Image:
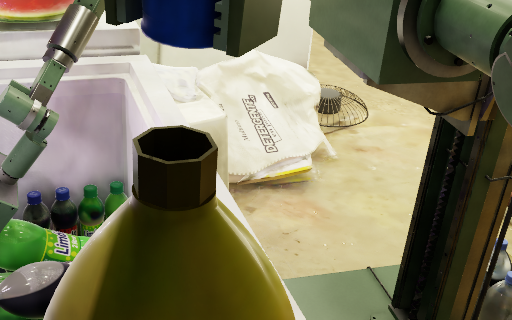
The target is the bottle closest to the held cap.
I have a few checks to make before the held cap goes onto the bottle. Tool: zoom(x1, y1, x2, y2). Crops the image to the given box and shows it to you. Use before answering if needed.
zoom(70, 0, 360, 290)
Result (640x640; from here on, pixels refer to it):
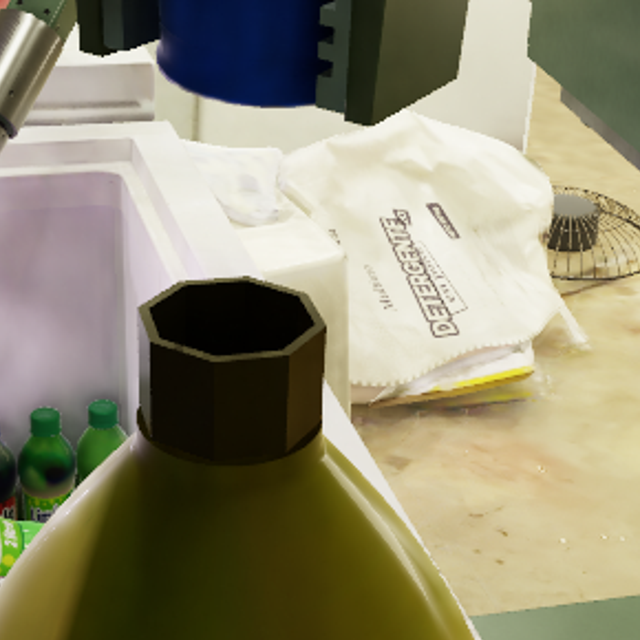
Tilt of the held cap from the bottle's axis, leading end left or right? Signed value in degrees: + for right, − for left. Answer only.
3
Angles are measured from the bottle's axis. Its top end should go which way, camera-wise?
Away from the camera.
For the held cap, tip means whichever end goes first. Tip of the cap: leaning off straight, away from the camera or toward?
Away
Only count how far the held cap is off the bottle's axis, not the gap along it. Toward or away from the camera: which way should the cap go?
Toward the camera
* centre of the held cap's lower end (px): (278, 57)
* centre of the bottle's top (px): (233, 316)
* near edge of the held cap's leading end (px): (279, 108)
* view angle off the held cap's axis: 68°
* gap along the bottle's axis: 31.8 mm
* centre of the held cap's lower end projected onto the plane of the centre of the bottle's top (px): (271, 277)
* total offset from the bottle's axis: 13.5 mm
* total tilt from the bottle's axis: 7°
